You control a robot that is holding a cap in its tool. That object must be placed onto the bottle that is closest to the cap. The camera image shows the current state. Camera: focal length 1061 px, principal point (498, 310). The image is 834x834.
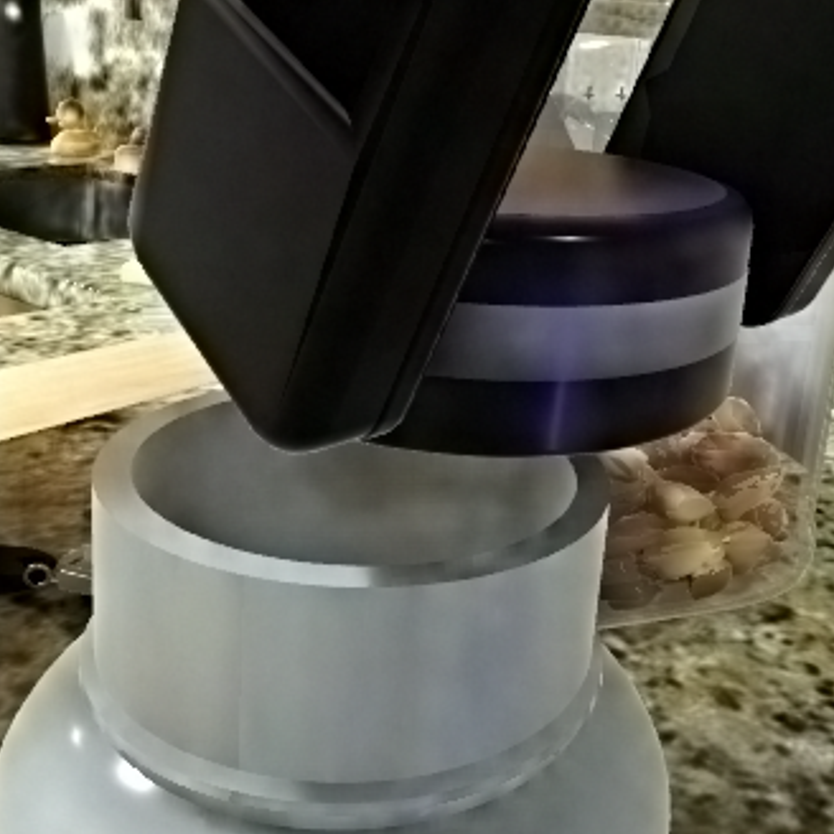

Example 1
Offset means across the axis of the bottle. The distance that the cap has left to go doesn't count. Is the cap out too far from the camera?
Yes
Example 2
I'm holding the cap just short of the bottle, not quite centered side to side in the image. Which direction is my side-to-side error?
Rightward.
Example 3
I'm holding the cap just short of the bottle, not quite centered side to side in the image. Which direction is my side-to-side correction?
Leftward.
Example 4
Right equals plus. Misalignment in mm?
7.7 mm
